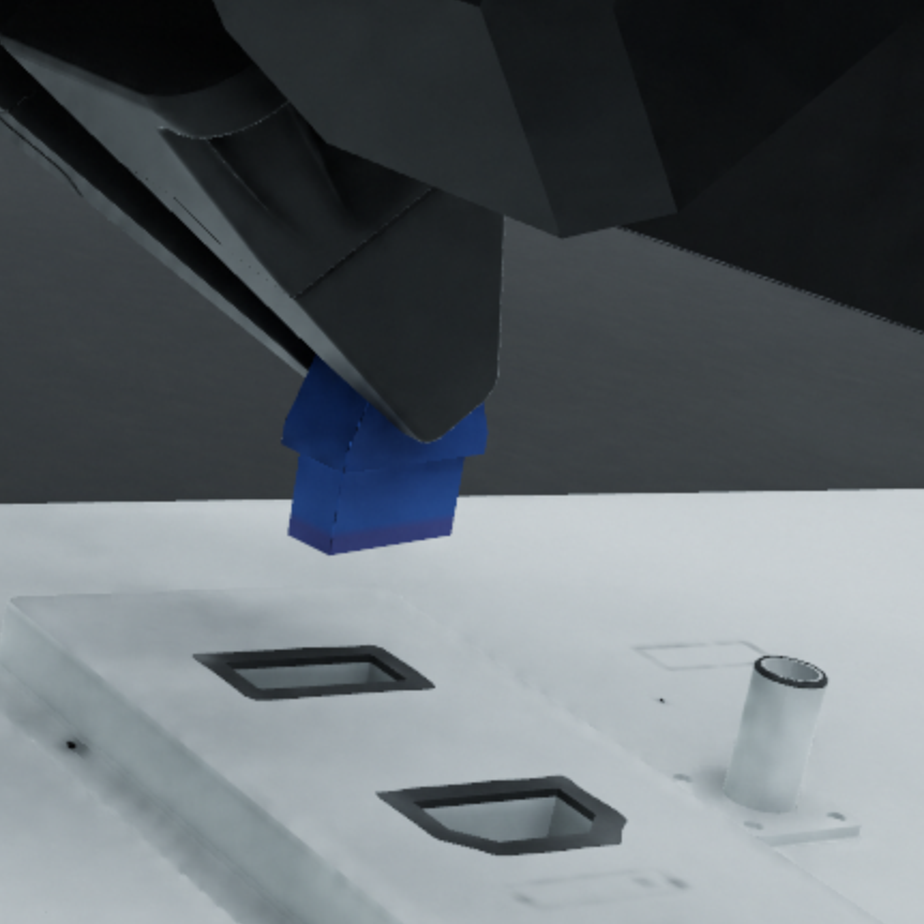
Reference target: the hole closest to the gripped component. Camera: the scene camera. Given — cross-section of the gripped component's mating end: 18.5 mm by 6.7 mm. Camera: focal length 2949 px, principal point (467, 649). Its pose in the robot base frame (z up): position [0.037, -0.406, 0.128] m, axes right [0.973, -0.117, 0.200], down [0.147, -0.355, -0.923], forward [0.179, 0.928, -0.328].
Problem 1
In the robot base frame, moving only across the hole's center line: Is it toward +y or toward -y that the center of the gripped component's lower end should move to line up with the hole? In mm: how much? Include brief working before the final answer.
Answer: Move to the right ≈ -2.7 mm, along [0.99, -0.14, 0.00]
Move away from the viewer ≈ -1.1 mm, along [0.14, 0.99, 0.00]
y: -2.7 × -0.14 + -1.1 × 0.99 = -0.7 mm
So: -y, 0.7 mm
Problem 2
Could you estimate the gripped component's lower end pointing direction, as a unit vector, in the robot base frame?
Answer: [0.03, 0.01, -1.00]
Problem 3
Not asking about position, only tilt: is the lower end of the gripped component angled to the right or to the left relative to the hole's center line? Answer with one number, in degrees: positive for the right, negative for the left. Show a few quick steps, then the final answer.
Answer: Lower end at (370, 535)
10 mm back along its center line: (385, 446)
If it were straight, that would be at (388, 446)
The difference has a component of 2.8 px to the left
At about 9.48 px/mm, that's 2.8 / 9.48 = 0.3 mm
Its top leans asin(0.3 / 10) = 2° that way, so its lower end points to the right
So: 2
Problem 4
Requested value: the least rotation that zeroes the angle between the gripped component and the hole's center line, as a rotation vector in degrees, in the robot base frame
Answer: [-1, 2, 0]
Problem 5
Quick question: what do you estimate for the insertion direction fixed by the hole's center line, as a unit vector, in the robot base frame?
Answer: [0.00, 0.00, -1.00]
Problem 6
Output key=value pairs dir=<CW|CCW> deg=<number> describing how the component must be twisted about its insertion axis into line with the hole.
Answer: dir=CW deg=11
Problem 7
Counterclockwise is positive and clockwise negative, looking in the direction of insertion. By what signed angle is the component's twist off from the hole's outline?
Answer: +11°
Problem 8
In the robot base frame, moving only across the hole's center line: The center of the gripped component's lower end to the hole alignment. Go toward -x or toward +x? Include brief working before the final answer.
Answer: Move to the right ≈ -2.7 mm, along [0.99, -0.14, 0.00]
Move away from the viewer ≈ -1.1 mm, along [0.14, 0.99, 0.00]
x: -2.7 × 0.99 + -1.1 × 0.14 = -2.8 mm
So: -x
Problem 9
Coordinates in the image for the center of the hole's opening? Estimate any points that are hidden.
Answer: (316, 671)
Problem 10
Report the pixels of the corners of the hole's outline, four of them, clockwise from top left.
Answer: (222, 662), (371, 654), (408, 681), (259, 689)
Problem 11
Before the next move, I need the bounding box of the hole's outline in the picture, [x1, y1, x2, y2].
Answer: [222, 654, 408, 689]
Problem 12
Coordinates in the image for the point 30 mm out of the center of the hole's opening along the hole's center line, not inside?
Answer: (369, 408)
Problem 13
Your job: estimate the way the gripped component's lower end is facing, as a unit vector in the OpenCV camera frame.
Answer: [-0.17, 0.92, 0.35]
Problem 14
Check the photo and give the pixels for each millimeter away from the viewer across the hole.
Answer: 3.2
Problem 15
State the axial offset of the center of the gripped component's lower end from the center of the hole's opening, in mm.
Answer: 16.0 mm
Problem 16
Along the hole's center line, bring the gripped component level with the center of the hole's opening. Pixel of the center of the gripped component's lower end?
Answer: (342, 673)
